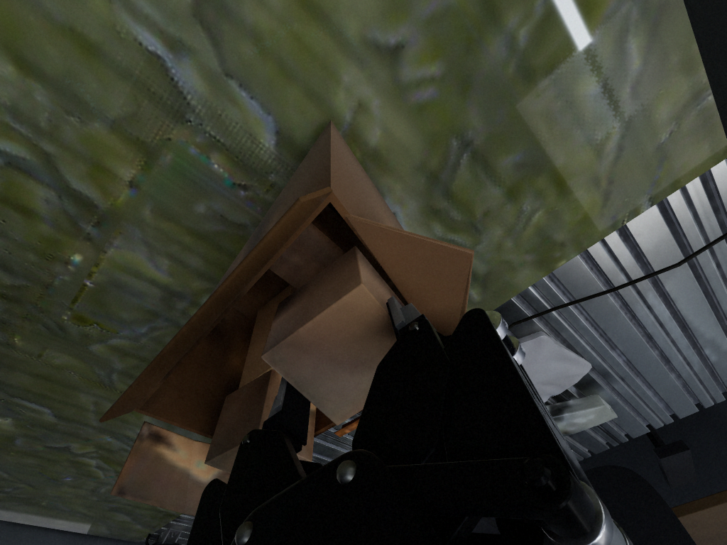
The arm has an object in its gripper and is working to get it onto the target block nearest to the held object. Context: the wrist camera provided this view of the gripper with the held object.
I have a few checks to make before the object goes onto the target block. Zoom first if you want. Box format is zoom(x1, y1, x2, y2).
zoom(140, 140, 530, 530)
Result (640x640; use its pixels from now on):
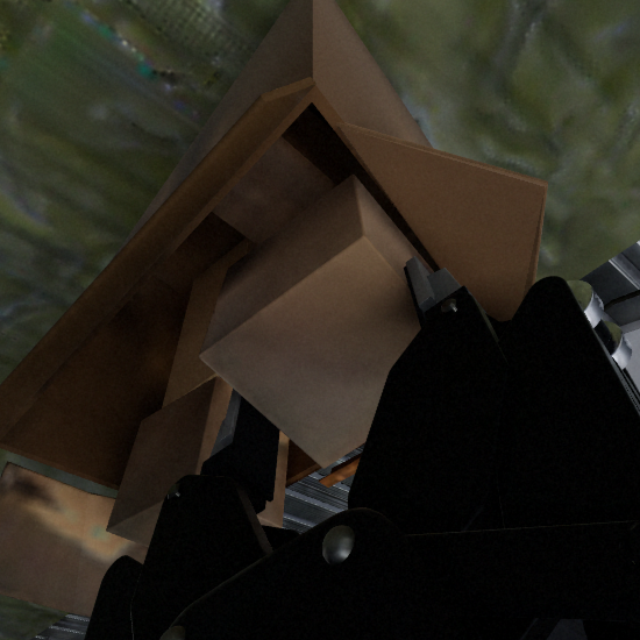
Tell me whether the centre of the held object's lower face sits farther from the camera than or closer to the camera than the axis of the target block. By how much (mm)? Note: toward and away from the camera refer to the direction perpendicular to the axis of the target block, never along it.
Closer, 17.8 mm
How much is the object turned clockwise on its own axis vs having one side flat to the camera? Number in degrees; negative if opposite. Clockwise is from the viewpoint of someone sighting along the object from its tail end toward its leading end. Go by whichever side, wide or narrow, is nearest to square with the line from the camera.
-36
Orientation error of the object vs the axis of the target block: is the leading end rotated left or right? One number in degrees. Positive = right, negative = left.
1
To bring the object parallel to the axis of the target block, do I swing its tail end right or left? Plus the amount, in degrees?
Right, 1 degree
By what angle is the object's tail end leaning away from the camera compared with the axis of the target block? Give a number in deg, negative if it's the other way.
-14
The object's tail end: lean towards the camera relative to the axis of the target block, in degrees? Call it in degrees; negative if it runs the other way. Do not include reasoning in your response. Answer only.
14
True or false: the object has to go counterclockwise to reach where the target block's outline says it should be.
True.
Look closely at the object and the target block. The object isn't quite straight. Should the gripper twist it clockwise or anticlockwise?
anticlockwise
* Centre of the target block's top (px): (276, 201)
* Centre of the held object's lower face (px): (337, 275)
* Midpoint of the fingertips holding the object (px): (339, 332)
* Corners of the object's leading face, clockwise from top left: (227, 268), (353, 172), (442, 281), (323, 364)
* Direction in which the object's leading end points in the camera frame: [-0.08, -0.38, 0.92]
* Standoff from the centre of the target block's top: 74.6 mm
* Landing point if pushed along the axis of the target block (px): (332, 173)
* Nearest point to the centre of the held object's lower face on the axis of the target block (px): (266, 307)
